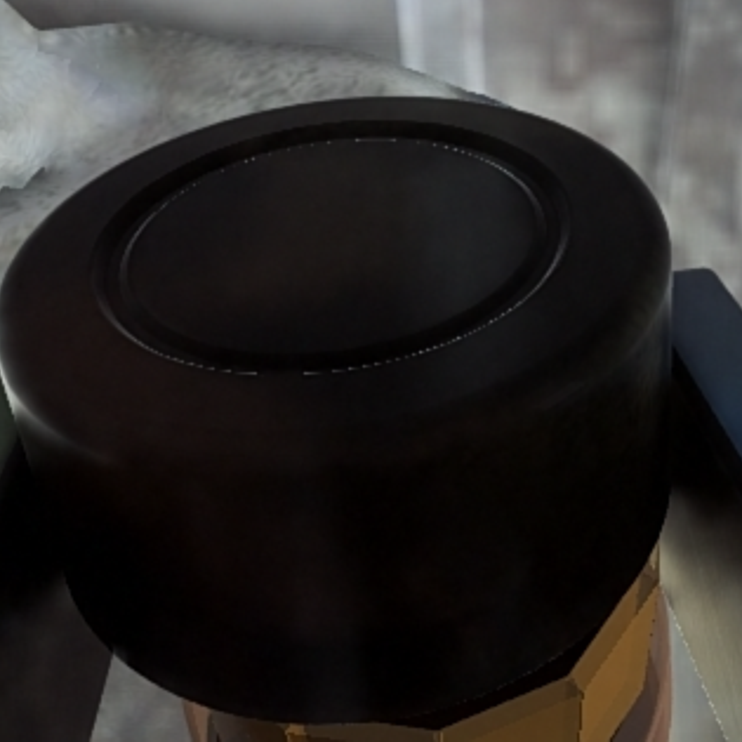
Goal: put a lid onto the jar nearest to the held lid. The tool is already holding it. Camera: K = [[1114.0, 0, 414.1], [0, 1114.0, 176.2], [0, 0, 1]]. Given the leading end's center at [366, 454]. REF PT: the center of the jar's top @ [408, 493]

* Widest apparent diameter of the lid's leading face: 617 px
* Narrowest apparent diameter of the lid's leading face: 432 px
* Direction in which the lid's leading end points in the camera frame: [0.08, 0.88, 0.46]
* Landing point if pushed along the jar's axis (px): [372, 498]
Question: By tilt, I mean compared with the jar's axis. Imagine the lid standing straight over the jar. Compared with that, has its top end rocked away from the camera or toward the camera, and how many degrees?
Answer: Away from the camera, 12 degrees.
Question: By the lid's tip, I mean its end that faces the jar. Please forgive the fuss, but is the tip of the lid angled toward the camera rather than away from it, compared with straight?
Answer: Yes
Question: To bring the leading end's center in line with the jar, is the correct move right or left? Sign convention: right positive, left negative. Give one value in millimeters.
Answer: 2.8
